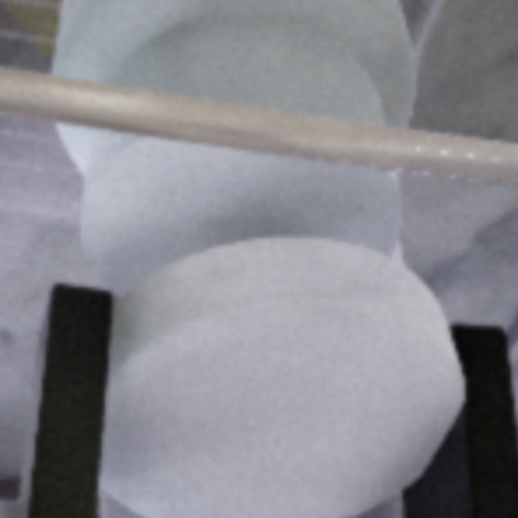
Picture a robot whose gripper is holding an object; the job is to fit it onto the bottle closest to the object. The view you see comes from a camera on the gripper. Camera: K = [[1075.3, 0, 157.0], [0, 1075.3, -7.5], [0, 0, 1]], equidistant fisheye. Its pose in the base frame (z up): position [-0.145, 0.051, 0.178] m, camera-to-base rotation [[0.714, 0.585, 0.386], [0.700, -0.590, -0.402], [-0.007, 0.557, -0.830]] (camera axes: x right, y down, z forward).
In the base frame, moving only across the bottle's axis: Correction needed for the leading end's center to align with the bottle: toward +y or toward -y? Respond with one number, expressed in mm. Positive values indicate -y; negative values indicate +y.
-7.2

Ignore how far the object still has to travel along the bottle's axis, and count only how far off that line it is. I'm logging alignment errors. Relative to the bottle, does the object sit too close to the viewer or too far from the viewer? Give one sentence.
It sits too far from the viewer.

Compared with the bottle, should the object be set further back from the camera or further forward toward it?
Further forward

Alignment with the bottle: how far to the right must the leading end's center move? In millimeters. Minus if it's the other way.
-1.8

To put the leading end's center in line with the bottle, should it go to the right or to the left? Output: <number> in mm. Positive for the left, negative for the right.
1.8

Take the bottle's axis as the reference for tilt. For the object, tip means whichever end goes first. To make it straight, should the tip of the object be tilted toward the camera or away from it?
The tip should be tilted 5° toward the camera.

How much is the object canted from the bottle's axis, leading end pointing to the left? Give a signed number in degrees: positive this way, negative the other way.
3

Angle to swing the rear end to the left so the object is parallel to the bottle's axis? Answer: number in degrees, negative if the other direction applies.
3

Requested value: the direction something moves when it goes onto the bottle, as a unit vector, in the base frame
[0.00, 0.00, -1.00]

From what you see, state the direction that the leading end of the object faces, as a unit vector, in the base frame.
[0.03, -0.10, -1.00]
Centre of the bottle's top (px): (242, 233)
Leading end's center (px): (266, 370)
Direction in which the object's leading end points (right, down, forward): [-0.04, -0.48, 0.88]
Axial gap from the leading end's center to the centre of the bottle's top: 11.7 mm
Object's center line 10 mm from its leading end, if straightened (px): (271, 436)
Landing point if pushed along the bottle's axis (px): (261, 300)
